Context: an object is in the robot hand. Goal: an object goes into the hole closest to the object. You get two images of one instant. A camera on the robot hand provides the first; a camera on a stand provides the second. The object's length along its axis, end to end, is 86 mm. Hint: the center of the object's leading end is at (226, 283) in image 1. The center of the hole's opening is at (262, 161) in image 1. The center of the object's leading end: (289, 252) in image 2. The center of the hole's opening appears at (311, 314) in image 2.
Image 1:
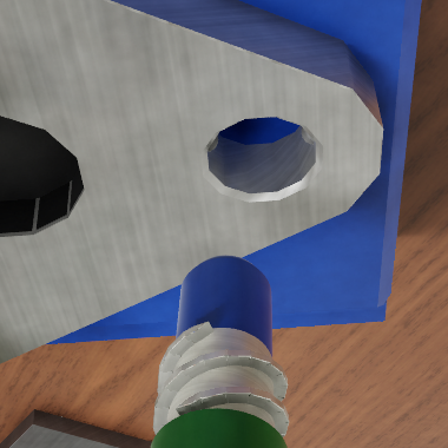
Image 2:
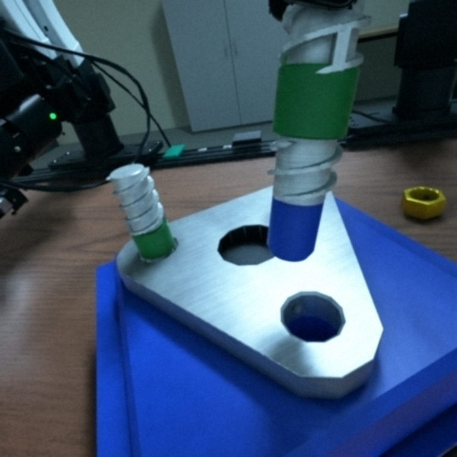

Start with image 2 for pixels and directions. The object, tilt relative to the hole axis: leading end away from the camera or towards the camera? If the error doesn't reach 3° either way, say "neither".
towards
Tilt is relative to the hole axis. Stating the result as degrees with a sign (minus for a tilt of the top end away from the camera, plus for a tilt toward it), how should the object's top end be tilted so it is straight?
+10°
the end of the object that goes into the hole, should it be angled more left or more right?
right
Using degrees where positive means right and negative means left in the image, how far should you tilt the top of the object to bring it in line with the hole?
-10°
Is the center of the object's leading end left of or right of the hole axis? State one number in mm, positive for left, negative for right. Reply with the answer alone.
7
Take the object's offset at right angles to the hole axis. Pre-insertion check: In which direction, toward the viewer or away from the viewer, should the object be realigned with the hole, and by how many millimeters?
Toward the viewer, 5 mm
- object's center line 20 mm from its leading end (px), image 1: (223, 363)
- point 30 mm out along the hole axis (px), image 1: (274, 287)
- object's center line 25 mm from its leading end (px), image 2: (300, 181)
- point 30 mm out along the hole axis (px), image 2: (311, 253)
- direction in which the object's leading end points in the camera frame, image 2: [-0.04, 0.89, 0.45]
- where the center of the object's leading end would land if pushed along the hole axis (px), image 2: (292, 302)
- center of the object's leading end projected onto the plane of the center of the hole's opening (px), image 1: (220, 174)
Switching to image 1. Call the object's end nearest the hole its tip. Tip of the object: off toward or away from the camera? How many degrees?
Away, 14°
